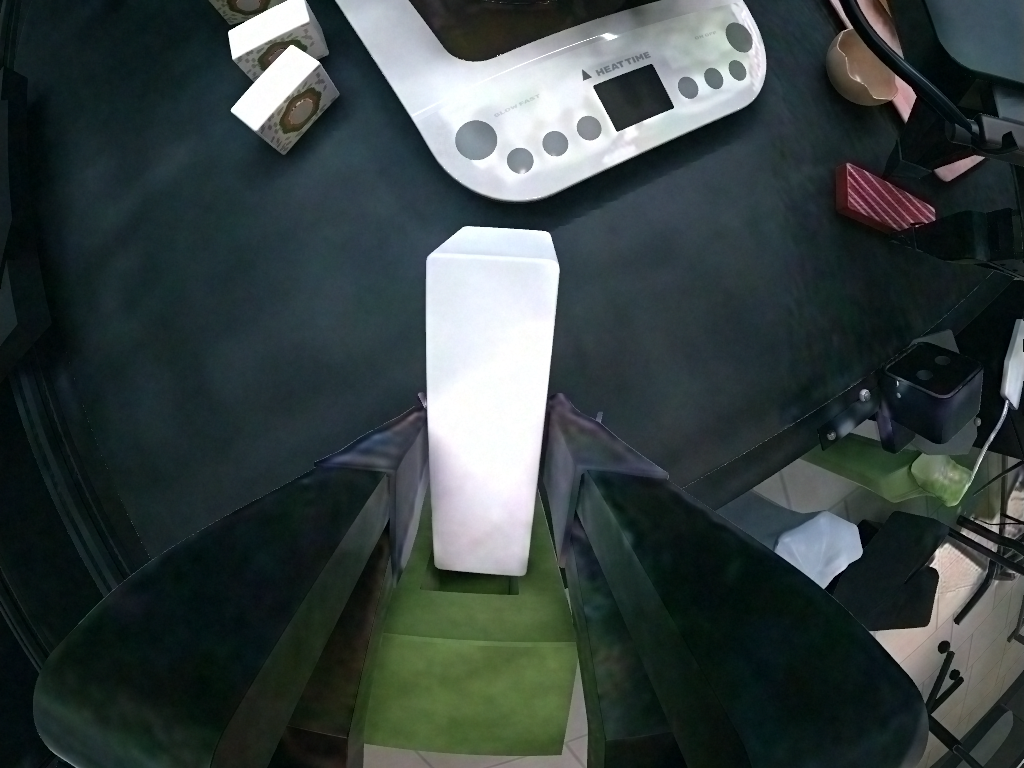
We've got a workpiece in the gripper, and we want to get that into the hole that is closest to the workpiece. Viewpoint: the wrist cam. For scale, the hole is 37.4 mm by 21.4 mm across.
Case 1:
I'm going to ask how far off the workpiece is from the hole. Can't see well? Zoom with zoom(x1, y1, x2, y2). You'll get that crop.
zoom(100, 80, 720, 700)
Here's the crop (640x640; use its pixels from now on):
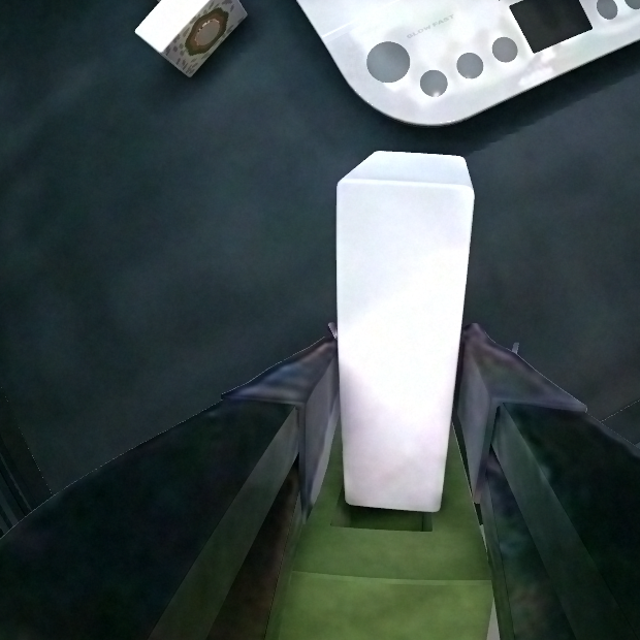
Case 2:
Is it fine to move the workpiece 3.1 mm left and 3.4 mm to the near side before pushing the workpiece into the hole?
Not yet. Tilt the workpiece's rear end 20.1° to the far side, pivoting on its leading end. Twist it 3.0° counterclockwise, as seen from its rear end. Then make that move, and guide it straight in.
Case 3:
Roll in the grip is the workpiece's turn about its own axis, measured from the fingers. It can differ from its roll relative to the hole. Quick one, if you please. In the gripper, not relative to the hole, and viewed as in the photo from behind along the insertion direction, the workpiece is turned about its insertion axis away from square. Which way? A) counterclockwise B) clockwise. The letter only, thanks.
B
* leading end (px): (399, 454)
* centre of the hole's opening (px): (385, 490)
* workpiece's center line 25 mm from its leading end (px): (402, 368)
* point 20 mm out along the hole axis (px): (387, 413)
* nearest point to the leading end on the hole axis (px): (386, 459)
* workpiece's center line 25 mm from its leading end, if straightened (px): (403, 354)
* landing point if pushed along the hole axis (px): (398, 485)
